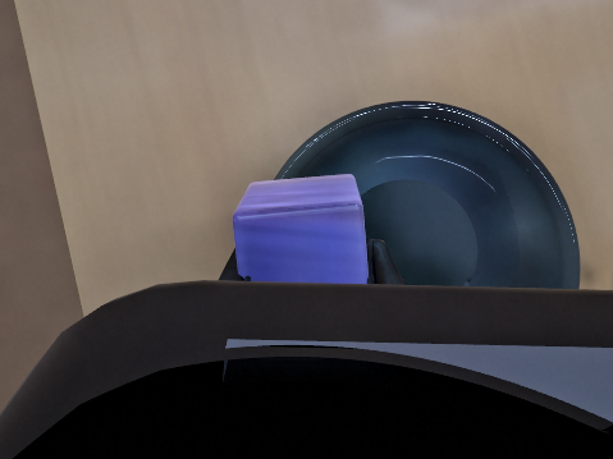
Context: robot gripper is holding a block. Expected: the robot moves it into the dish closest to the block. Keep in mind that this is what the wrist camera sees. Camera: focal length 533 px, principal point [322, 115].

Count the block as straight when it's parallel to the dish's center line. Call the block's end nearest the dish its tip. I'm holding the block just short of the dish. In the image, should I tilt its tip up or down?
Down

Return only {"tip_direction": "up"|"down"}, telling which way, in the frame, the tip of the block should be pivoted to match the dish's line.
{"tip_direction": "down"}

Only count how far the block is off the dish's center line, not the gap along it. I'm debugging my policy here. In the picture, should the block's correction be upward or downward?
Downward

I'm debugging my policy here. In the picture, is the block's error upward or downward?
Upward

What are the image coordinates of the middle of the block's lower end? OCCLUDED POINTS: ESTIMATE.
[306, 236]

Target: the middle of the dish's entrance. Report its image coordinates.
[414, 265]

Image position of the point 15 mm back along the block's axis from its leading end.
[305, 258]

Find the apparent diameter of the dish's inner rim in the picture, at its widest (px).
297 px

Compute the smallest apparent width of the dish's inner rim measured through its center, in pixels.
290 px

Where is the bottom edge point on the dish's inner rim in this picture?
[414, 414]

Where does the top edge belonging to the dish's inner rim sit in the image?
[413, 118]

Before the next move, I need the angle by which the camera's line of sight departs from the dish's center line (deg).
17°

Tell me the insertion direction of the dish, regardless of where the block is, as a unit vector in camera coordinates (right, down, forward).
[0.02, 0.03, 1.00]

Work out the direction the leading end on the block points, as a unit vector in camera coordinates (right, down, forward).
[-0.01, -0.11, 0.99]

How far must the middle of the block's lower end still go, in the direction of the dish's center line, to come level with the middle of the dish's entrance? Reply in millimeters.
12.3 mm

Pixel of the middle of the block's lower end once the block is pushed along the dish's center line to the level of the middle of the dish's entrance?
[308, 227]

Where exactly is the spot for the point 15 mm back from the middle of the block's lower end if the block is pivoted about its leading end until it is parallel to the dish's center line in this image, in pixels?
[304, 249]
